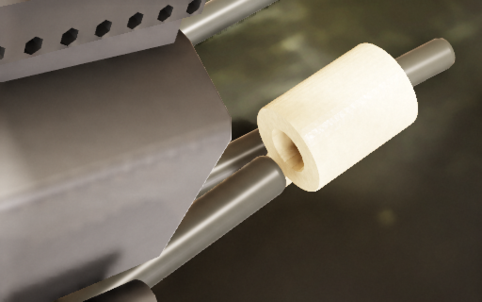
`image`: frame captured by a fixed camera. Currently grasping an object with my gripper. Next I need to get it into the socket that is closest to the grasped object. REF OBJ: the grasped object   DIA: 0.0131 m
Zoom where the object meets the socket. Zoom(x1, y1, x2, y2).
zoom(150, 110, 340, 300)
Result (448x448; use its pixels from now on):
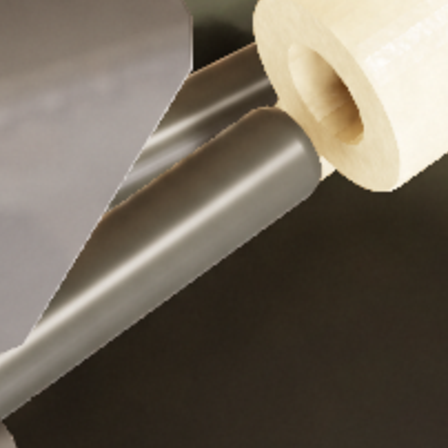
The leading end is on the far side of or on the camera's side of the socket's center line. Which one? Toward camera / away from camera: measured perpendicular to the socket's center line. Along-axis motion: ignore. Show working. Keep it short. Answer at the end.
Leading end at [293, 144], socket at [325, 94]
Gap along the axis ≈ 8.3 mm
Pushed straight in, it lands at [342, 110]
Its miss has a component of 5.1 px towards the camera
Scale that way ≈ 2.82 px/mm
Offset = 5.1 / 2.82 = 1.8 mm
Answer: camera's side
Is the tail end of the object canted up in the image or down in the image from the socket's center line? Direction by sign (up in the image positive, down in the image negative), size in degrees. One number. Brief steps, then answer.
Leading end at [293, 144]
30 mm back along its center line: [113, 273]
If it were straight, that would be at [109, 270]
The difference has a component of 4.1 px down in the image
At about 7.96 px/mm, that's 4.1 / 7.96 = 0.5 mm
Its tail end leans asin(0.5 / 30) = 1° that way, so its leading end points up in the image
Answer: -1
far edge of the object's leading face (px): [278, 154]
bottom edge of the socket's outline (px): [359, 144]
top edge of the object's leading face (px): [264, 103]
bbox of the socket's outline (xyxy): [287, 43, 363, 144]
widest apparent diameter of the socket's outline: 118 px
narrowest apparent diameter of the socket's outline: 44 px
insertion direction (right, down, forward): [0.78, -0.52, 0.33]
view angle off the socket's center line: 68 degrees
